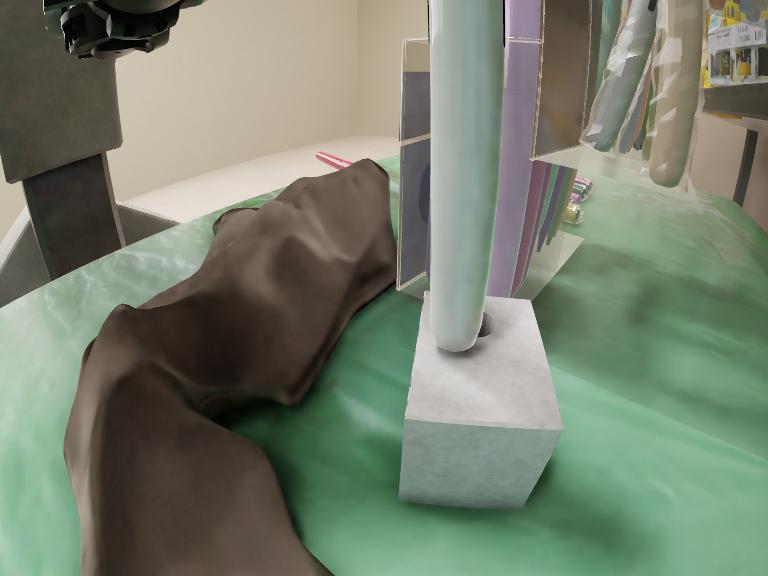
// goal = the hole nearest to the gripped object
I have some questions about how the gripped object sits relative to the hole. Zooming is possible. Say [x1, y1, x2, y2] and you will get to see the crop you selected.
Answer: [290, 150, 620, 480]
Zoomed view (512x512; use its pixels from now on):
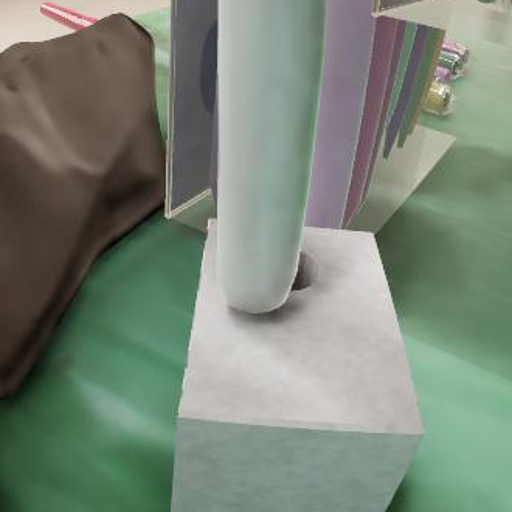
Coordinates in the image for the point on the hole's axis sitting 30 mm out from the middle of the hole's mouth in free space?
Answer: [305, 78]
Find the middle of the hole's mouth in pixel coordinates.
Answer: [280, 267]
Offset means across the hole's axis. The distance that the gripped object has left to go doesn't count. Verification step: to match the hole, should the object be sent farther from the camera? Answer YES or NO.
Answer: YES
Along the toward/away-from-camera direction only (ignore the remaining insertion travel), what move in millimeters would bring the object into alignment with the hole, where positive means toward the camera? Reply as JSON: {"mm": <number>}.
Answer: {"mm": -11}
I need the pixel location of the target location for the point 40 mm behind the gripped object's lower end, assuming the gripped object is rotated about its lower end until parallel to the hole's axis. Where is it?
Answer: [285, 3]
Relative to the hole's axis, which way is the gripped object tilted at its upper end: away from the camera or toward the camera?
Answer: toward
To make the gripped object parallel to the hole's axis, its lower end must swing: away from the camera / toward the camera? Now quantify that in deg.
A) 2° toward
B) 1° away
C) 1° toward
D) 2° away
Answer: A
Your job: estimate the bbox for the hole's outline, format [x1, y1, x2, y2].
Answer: [241, 245, 319, 291]
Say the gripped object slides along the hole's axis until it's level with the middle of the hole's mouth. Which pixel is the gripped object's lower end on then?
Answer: [252, 306]
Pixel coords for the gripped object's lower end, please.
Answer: [253, 298]
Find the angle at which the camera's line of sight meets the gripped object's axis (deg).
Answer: 51°
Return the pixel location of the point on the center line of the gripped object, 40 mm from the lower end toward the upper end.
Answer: [272, 4]
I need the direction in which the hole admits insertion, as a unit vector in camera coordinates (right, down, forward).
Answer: [-0.01, 0.87, 0.50]
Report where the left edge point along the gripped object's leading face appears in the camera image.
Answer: [221, 294]
